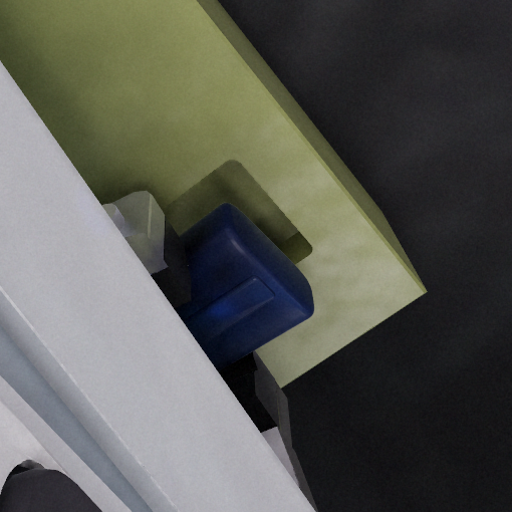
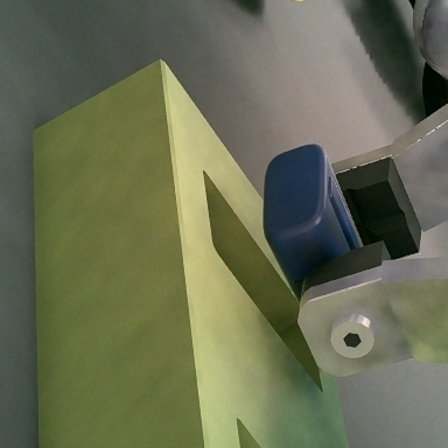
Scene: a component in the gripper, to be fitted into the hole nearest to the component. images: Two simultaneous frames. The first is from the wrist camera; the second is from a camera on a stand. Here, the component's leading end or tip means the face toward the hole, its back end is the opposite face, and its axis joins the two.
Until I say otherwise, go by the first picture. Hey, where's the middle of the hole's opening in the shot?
(188, 267)

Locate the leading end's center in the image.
(193, 289)

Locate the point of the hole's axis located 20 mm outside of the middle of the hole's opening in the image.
(208, 332)

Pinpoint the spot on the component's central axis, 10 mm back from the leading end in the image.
(191, 321)

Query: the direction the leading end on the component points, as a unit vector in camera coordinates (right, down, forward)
[0.03, -0.60, 0.80]

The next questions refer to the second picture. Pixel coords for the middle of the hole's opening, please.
(263, 282)

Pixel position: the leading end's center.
(294, 266)

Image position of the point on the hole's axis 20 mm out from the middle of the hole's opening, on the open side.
(351, 234)

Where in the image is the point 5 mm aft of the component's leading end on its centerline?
(318, 260)

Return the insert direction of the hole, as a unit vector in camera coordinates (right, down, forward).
[-0.86, 0.47, 0.19]

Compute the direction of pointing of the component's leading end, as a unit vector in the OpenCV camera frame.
[-0.94, 0.25, 0.24]

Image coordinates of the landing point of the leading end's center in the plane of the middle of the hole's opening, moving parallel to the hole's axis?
(263, 283)

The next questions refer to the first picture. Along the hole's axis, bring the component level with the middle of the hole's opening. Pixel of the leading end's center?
(187, 268)

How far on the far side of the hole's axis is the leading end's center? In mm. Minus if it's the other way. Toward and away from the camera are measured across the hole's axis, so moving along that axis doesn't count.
0.1

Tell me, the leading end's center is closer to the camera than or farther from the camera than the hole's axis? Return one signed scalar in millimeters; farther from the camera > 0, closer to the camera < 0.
0.1

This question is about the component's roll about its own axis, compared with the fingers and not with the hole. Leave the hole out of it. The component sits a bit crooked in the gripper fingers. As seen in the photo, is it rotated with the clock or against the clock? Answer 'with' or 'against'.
against

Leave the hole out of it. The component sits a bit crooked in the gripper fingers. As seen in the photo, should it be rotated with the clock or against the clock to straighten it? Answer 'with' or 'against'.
with

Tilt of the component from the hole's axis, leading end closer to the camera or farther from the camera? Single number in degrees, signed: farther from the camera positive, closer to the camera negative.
5

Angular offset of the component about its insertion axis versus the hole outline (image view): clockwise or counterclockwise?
counterclockwise

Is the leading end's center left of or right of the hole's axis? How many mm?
left, 0.3 mm

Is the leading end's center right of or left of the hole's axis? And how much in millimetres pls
left, 0.3 mm

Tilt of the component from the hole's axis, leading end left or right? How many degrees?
right, 13°

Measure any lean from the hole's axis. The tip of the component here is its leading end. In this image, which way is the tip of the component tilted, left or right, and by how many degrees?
Right, 13 degrees
